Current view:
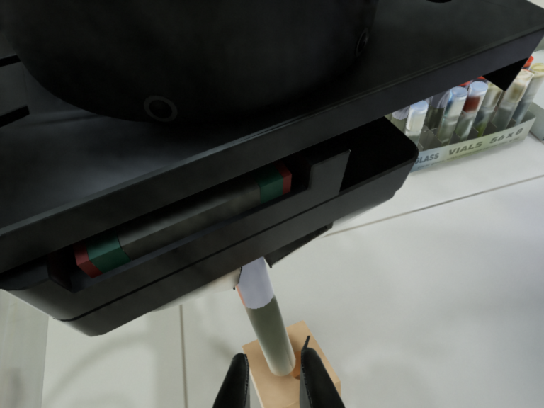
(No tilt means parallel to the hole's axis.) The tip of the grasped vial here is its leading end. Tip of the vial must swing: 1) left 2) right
1
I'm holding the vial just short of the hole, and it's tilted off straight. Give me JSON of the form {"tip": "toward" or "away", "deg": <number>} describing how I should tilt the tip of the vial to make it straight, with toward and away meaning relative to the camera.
{"tip": "toward", "deg": 2}
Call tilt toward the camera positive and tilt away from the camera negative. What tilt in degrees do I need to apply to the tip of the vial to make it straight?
+2°
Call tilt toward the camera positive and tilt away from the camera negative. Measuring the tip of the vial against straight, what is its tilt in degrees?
-2°
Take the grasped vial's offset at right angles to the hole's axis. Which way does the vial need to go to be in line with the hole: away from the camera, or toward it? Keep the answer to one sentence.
It needs to go away from the camera.
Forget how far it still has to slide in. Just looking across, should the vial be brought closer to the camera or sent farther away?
farther away
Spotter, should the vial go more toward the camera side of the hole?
No
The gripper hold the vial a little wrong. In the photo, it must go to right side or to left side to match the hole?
Right side
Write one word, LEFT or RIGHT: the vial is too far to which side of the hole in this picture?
LEFT
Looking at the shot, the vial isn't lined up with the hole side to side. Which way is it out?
Left
